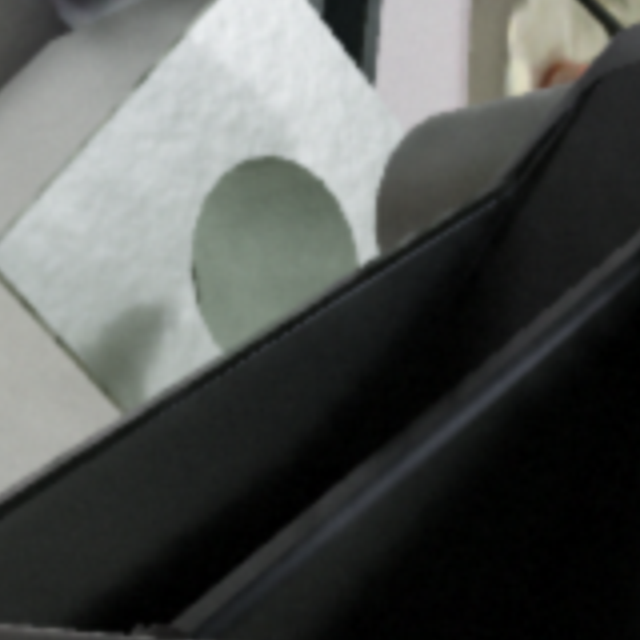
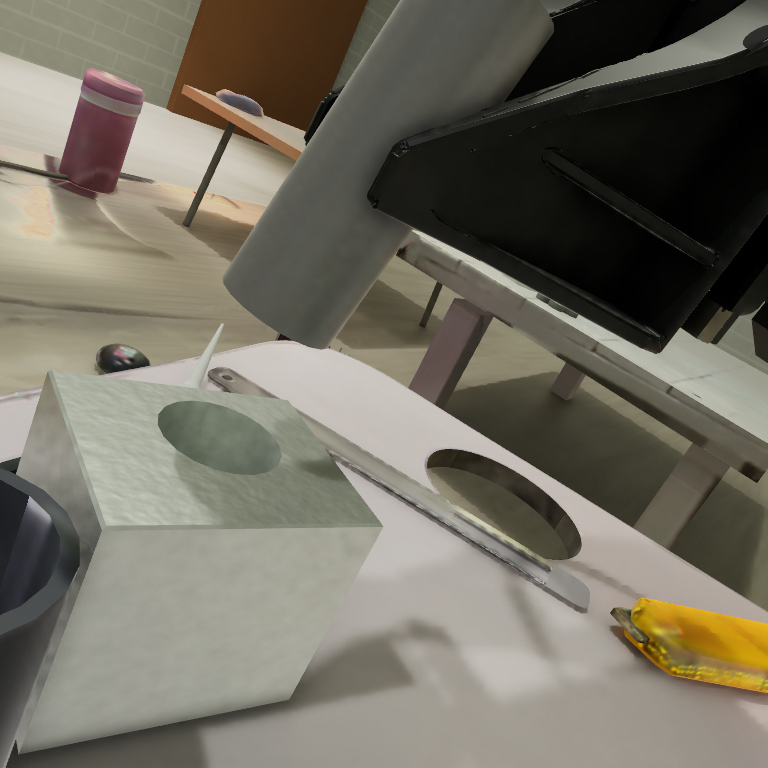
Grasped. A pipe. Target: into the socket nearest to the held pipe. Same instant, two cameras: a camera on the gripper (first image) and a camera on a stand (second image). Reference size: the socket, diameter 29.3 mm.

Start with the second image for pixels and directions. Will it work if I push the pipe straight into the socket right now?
No. Swing the pipe's back end 11° left and 2° closer to the camera, pivoting on its leading end. Then slide it straight in.
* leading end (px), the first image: (469, 227)
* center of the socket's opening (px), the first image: (280, 266)
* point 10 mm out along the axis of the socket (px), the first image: (333, 255)
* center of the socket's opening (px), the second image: (221, 435)
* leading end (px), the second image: (277, 310)
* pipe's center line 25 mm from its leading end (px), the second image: (343, 213)
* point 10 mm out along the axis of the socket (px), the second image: (236, 399)
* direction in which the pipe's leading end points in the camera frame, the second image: [-0.58, 0.77, 0.26]
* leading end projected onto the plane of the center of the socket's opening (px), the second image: (224, 436)
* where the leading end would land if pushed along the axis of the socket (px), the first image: (277, 267)
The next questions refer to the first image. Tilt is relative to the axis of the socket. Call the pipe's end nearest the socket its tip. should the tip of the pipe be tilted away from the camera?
no
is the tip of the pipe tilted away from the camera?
yes
